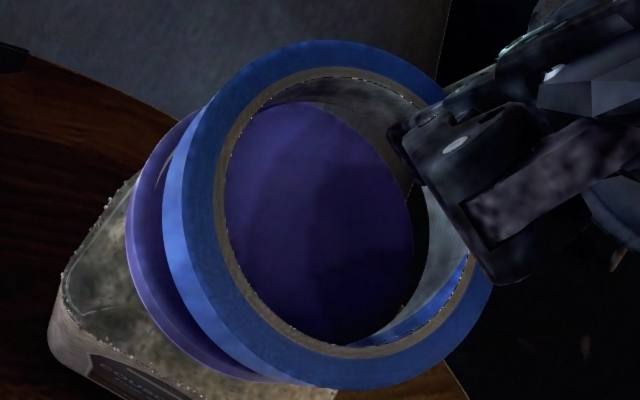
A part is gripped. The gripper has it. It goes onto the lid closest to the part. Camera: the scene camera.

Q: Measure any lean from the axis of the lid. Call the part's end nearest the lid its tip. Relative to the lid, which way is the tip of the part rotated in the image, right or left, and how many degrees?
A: Left, 3 degrees

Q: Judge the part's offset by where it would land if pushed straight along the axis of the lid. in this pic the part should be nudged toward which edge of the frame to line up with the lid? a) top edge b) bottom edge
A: a

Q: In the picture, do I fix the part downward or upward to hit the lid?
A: Fix it upward in the picture.

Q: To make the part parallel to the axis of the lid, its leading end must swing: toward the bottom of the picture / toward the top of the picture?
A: down

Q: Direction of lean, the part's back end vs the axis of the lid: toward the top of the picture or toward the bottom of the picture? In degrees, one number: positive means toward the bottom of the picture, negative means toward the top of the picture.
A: 7
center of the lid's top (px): (284, 226)
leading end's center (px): (322, 221)
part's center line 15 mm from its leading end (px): (343, 213)
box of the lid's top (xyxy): [134, 93, 415, 375]
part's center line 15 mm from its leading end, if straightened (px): (340, 206)
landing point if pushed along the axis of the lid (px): (308, 232)
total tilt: 8°
